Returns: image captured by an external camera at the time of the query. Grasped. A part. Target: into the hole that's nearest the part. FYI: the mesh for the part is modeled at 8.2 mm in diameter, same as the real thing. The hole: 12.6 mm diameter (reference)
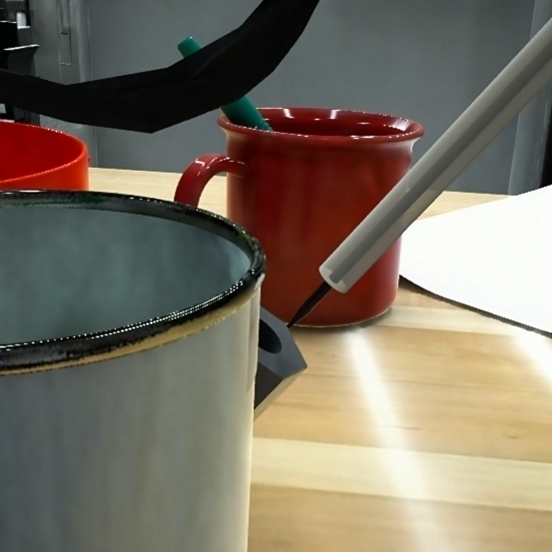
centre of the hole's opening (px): (260, 333)
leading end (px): (288, 327)
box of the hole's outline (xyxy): [239, 313, 281, 353]
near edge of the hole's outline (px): (252, 341)
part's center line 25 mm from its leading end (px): (359, 251)
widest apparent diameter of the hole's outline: 54 px
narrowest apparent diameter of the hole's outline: 23 px
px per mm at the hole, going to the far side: 1.8
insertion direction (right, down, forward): [-0.63, 0.67, 0.39]
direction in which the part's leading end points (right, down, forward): [-0.64, 0.66, 0.39]
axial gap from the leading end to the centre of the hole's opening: 5.5 mm
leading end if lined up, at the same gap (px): (275, 317)
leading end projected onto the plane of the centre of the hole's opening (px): (273, 342)
